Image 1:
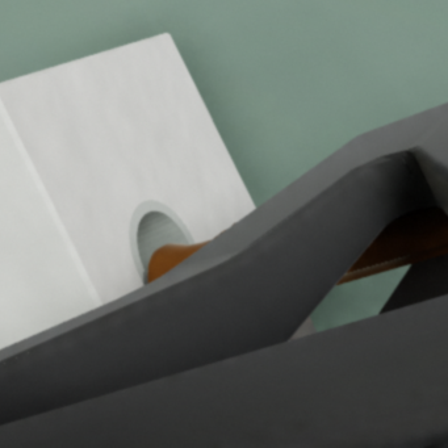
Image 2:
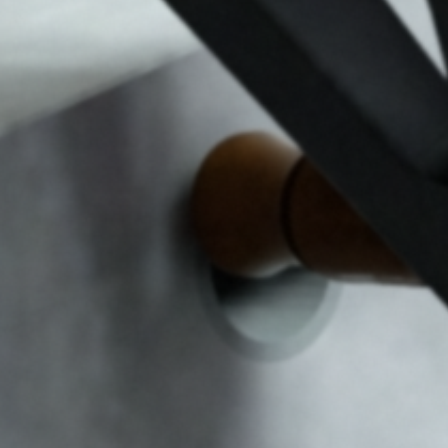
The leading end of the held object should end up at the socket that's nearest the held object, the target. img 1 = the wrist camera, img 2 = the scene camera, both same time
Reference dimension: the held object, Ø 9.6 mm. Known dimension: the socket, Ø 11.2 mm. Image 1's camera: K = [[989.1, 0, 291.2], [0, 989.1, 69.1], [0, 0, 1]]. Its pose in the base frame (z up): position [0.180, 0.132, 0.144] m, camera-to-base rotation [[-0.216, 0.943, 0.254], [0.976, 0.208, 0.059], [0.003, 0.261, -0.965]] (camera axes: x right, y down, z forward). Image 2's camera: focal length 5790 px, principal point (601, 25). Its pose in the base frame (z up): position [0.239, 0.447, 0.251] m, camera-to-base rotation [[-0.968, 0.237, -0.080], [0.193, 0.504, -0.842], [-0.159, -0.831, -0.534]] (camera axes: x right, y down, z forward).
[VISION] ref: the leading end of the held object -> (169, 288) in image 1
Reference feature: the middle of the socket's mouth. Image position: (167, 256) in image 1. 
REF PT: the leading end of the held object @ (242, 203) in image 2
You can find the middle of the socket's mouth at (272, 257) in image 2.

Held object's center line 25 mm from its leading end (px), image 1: (369, 226)
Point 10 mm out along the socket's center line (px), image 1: (237, 225)
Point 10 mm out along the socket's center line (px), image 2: (379, 261)
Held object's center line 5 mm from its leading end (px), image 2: (291, 206)
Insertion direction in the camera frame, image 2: [-0.74, 0.00, 0.68]
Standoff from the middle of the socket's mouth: 1.4 mm
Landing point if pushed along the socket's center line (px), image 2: (227, 202)
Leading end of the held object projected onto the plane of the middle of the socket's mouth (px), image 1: (160, 292)

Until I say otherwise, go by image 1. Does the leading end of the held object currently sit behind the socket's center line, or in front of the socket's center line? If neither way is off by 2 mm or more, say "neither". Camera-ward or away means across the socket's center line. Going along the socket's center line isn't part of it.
In front

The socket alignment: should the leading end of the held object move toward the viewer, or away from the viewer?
Away

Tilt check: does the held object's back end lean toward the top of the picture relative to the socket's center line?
No

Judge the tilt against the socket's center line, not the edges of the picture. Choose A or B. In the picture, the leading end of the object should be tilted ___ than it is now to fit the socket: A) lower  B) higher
A

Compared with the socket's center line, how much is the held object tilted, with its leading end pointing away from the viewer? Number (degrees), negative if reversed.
0

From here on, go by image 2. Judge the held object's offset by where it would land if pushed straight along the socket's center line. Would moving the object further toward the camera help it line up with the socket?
No
